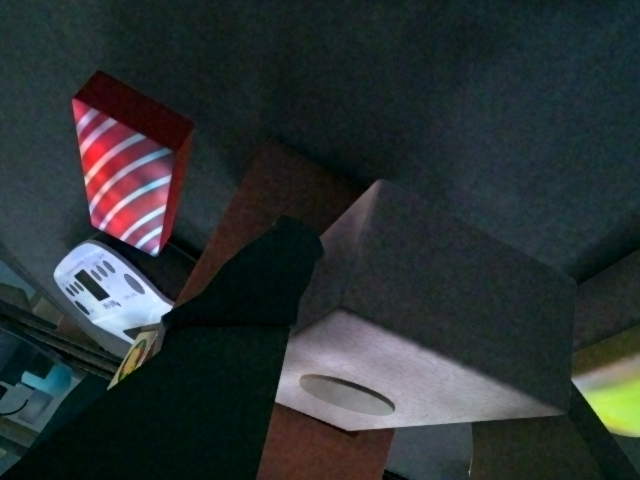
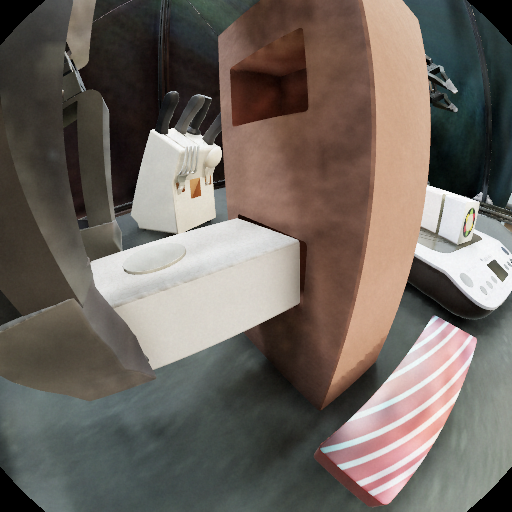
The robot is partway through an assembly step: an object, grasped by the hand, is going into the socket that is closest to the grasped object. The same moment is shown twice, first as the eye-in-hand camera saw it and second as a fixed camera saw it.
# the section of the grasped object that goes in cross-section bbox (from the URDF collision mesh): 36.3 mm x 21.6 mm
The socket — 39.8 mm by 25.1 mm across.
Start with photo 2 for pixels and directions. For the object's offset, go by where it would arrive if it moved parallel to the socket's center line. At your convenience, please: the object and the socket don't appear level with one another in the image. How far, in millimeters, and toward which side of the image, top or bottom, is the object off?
Toward the top, 0.9 mm
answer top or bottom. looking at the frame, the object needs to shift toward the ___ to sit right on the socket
bottom
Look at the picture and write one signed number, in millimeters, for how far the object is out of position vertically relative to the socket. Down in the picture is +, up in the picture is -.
-0.9 mm
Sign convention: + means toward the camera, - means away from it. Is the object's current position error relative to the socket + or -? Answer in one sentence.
The error is +.
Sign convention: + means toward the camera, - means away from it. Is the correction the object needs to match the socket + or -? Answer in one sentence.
The correction is -.
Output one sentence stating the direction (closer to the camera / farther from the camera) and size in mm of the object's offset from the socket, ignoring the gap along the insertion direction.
The object is 2.6 mm closer to the camera.
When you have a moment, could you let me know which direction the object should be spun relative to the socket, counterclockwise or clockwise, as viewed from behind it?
Clockwise
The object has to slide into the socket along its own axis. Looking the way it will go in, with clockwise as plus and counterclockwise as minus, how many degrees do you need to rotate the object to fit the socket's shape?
+3°
